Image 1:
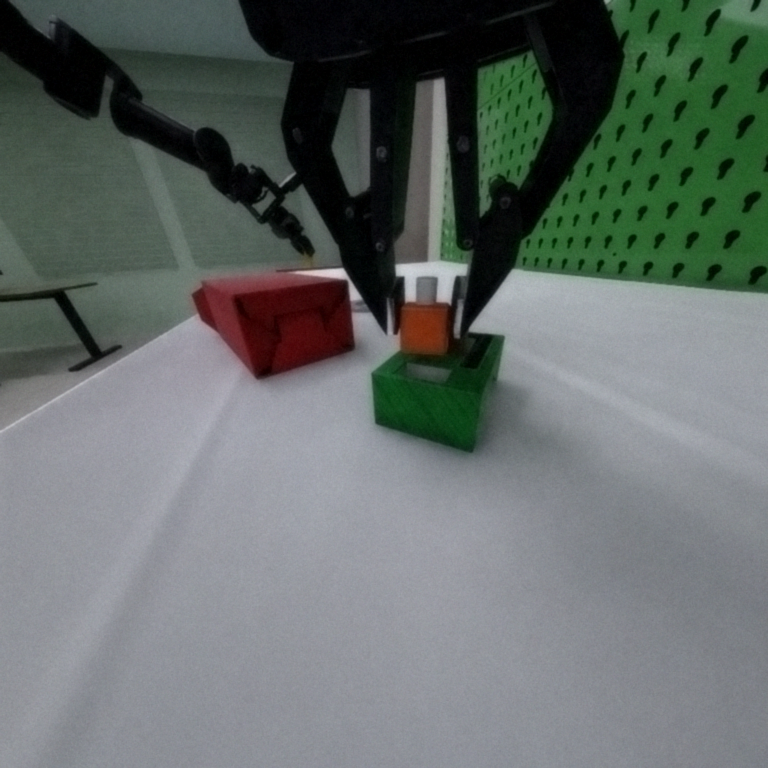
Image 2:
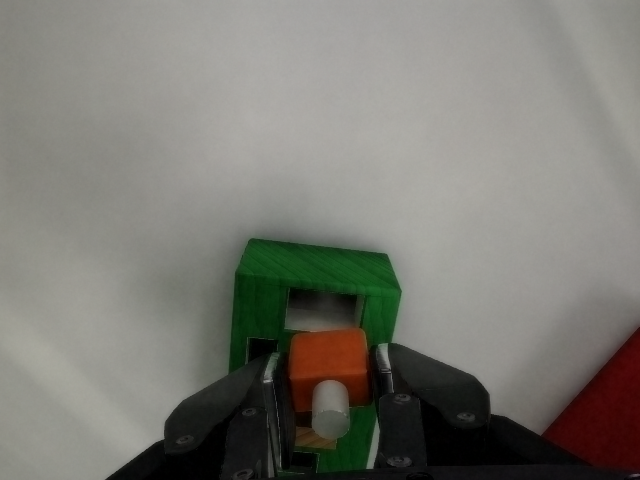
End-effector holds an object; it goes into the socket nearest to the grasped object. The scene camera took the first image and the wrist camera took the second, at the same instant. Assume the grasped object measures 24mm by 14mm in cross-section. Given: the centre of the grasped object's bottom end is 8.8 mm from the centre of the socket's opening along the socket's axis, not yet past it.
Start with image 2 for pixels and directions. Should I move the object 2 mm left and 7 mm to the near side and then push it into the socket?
No. Roll the object 14° clockwise, as seen from its back end. Then make that move, and guide it straight in.

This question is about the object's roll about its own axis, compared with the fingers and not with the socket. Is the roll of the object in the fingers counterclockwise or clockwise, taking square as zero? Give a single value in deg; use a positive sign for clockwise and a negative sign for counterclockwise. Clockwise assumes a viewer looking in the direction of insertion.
0
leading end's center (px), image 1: (423, 350)
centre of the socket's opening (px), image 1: (423, 371)
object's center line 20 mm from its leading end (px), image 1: (425, 312)
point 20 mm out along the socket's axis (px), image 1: (424, 334)
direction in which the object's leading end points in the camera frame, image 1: [0.03, 0.88, 0.47]
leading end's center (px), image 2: (329, 345)
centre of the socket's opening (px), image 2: (324, 313)
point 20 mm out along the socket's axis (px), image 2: (324, 345)
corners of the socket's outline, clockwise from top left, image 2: (287, 287), (365, 296), (358, 338), (283, 330)
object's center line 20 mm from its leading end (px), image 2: (330, 384)
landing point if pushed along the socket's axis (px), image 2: (329, 331)
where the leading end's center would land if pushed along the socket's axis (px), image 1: (423, 365)
